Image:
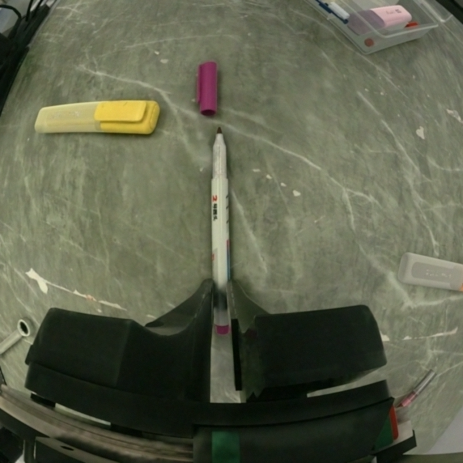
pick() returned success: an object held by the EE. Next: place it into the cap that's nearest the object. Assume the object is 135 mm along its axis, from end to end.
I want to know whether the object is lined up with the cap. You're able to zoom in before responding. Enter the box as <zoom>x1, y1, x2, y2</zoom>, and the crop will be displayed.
<zoom>170, 80, 270, 180</zoom>
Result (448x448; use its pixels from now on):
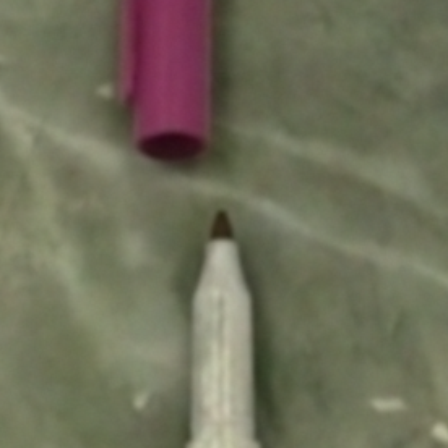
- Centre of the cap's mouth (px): (171, 146)
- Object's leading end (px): (221, 210)
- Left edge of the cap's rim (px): (139, 147)
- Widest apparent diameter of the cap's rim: 64 px
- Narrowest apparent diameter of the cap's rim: 27 px
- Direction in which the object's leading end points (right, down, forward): [-0.01, -1.00, -0.06]
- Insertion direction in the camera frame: [-0.03, -1.00, -0.05]
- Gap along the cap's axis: 10.8 mm
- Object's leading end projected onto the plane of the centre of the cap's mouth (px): (220, 144)
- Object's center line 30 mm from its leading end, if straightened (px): (225, 408)
